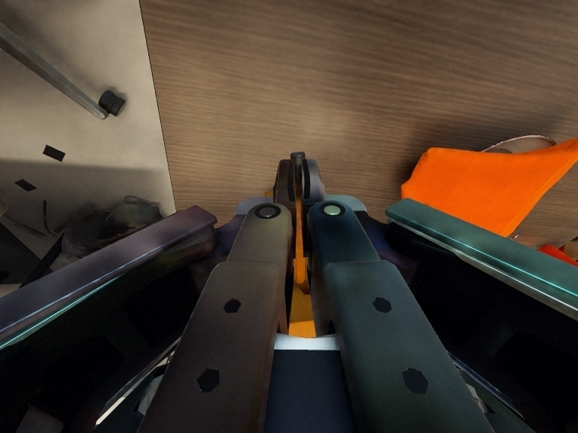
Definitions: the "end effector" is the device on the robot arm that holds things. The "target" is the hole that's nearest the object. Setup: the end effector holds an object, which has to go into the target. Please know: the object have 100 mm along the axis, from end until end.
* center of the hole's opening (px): (307, 287)
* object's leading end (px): (299, 279)
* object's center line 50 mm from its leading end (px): (298, 234)
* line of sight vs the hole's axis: 31°
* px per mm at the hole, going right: 1.4
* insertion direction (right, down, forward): [-0.05, 0.73, 0.68]
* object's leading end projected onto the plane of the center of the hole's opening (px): (298, 284)
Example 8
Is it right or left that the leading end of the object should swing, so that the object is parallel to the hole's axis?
left
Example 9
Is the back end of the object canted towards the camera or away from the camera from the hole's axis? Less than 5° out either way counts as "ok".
ok
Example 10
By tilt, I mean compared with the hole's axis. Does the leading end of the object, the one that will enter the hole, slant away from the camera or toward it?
away
